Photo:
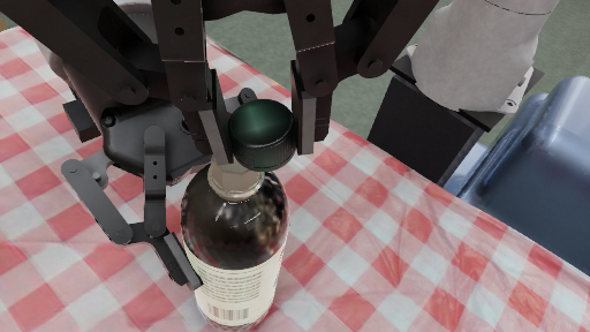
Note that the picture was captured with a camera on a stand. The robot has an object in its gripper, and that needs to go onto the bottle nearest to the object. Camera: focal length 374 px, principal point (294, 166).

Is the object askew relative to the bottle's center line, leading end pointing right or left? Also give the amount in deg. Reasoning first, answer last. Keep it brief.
Leading end at (264, 146)
10 mm back along its center line: (262, 132)
If it were straight, that would be at (266, 131)
The difference has a component of 3.4 px left
At about 2.24 px/mm, that's 3.4 / 2.24 = 1.5 mm
Its top leans asin(1.5 / 10) = 9° that way, so its leading end points right
Answer: 9 degrees right

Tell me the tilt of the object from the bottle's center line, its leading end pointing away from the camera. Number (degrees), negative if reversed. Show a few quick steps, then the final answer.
If it were straight, the object would be seen about 42° from end-on
It's seen about 38° from end-on
Its top leans 42 - 38 = 4° closer to the camera, so its leading end points farther from the camera
Answer: +4
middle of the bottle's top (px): (236, 155)
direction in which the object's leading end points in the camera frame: [0.02, 0.56, 0.83]
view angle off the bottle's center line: 40 degrees
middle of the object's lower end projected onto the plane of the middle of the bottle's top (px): (263, 157)
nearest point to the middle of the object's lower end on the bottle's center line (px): (236, 143)
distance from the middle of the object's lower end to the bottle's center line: 12.9 mm
